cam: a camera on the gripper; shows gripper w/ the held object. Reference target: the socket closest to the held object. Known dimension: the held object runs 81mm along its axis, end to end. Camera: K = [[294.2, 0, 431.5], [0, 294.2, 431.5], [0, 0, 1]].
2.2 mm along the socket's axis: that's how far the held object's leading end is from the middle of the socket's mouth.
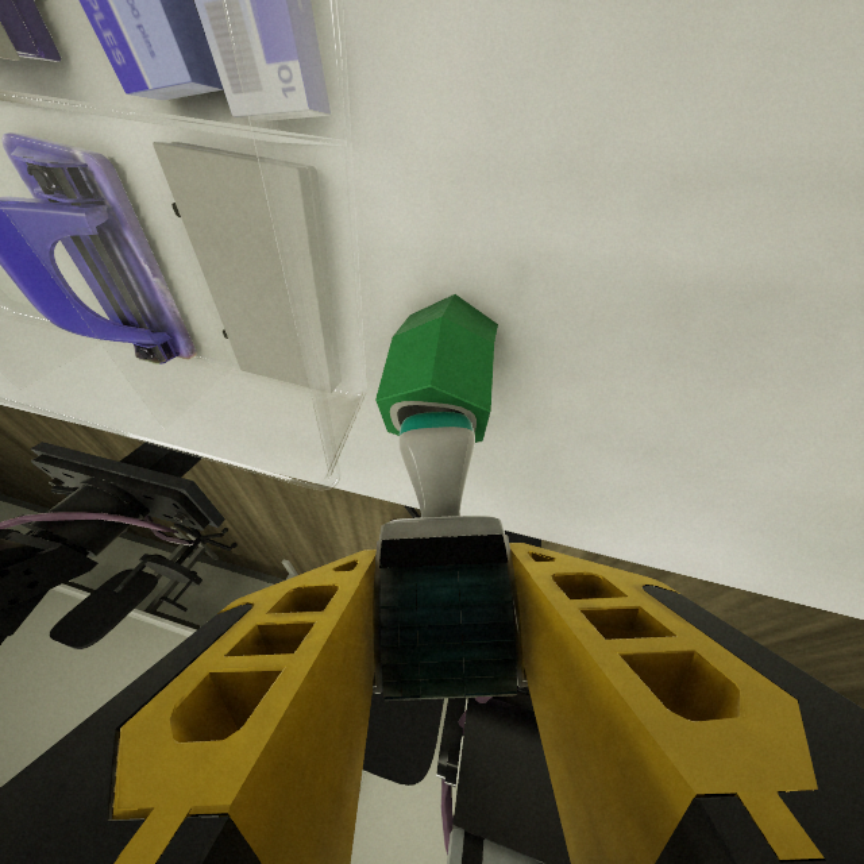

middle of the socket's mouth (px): (433, 423)
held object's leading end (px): (435, 422)
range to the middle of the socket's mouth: 11.8 cm
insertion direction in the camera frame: [0.13, -0.88, 0.46]
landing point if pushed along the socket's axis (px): (436, 416)
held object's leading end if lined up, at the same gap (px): (432, 428)
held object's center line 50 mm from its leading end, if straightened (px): (414, 564)

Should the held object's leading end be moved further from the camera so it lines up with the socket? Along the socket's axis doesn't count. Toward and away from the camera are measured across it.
yes

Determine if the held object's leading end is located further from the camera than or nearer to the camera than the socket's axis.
nearer

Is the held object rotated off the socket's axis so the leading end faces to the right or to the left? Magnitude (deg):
left, 10°
